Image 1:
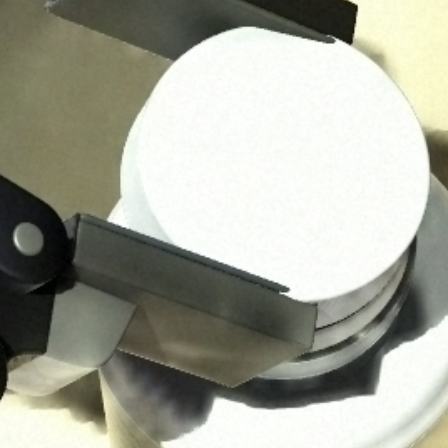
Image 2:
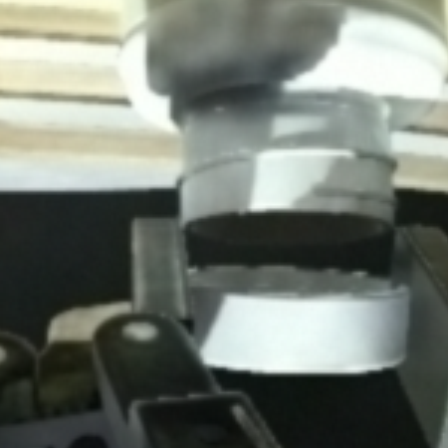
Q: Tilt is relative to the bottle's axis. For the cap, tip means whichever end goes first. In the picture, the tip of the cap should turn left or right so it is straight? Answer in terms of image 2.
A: left
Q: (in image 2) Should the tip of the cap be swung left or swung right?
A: It should be swung left.
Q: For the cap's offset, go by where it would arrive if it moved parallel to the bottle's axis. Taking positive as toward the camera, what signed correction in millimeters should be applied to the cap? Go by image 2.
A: -1.8 mm
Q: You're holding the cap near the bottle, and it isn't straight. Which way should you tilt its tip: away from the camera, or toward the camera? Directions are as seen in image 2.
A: away
